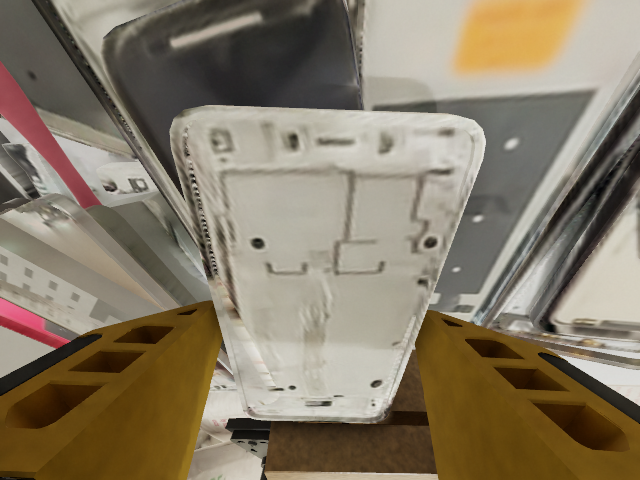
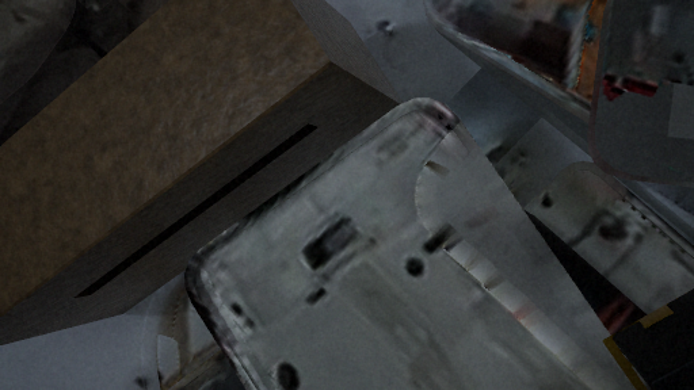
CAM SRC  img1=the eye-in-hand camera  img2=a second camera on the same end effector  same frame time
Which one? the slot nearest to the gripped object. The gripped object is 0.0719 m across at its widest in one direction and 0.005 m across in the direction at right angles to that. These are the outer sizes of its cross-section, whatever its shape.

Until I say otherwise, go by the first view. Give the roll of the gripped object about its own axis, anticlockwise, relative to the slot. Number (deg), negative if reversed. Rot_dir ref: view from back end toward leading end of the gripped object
0
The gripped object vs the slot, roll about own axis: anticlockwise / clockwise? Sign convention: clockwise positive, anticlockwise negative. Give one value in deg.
0
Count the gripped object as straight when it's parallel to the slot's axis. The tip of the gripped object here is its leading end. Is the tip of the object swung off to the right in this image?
Yes.
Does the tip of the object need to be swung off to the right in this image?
No.
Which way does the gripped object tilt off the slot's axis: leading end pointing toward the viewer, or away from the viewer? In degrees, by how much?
Toward, 5 degrees
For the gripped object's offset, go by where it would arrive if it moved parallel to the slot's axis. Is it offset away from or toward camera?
Toward
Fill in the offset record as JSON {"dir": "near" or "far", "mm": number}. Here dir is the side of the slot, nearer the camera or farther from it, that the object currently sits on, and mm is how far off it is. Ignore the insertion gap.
{"dir": "near", "mm": 11.5}
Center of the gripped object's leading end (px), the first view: (315, 416)
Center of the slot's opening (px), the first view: (364, 417)
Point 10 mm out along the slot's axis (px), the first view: (367, 410)
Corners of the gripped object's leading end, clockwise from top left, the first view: (255, 409), (375, 412), (377, 423), (253, 420)
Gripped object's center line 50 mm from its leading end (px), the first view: (317, 359)
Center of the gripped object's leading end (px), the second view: (297, 180)
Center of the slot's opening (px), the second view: (190, 216)
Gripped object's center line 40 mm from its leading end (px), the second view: (400, 336)
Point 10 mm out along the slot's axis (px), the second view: (211, 252)
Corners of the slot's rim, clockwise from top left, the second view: (72, 298), (307, 123), (318, 127), (90, 295)
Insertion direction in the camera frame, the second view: [-0.52, -0.83, 0.18]
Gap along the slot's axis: 8.7 mm
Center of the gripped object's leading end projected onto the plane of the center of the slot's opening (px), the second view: (276, 147)
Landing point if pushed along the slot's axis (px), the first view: (315, 422)
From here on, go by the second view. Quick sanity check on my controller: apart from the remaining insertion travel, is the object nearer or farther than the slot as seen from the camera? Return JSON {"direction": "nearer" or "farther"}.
{"direction": "nearer"}
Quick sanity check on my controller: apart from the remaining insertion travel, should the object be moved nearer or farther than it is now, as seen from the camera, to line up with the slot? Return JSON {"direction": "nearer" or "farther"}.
{"direction": "farther"}
